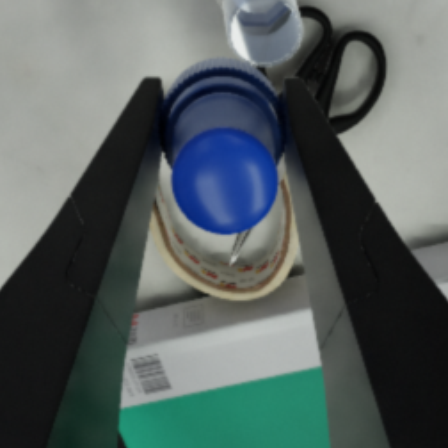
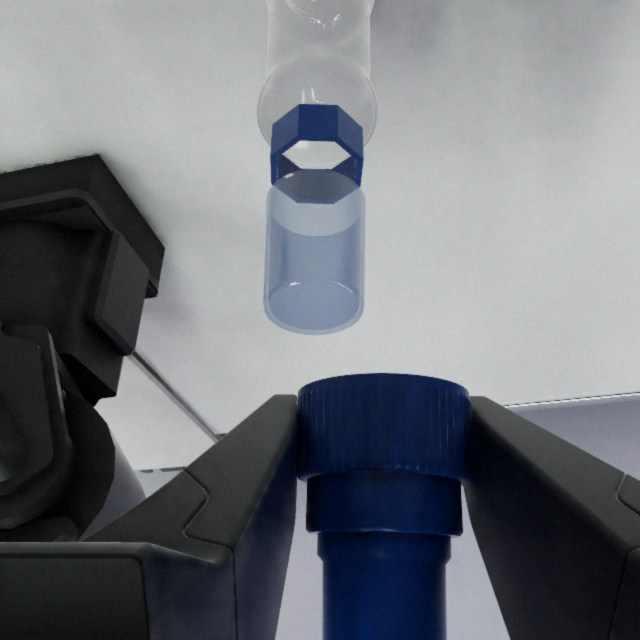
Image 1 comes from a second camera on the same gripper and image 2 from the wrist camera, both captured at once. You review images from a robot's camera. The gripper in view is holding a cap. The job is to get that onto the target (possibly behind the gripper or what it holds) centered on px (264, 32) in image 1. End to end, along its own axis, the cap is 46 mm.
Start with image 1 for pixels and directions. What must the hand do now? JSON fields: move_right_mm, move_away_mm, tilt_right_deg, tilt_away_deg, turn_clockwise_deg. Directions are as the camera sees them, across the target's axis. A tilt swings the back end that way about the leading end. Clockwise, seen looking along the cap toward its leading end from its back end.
{"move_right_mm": 12.7, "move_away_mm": -11.4, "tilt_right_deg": -2, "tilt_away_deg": 12, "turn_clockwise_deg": 0}
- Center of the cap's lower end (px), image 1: (221, 116)
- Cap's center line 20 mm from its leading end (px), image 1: (222, 140)
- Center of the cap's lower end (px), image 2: (382, 394)
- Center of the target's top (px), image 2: (313, 310)
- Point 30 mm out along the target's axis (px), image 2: (310, 451)
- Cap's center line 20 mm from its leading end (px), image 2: (383, 521)
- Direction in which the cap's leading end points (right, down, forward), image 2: [0.03, -0.94, 0.35]
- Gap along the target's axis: 24.9 mm
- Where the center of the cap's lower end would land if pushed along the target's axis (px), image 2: (377, 273)
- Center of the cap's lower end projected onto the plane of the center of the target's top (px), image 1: (221, 75)
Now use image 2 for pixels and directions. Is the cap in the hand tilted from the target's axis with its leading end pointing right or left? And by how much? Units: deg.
1° right
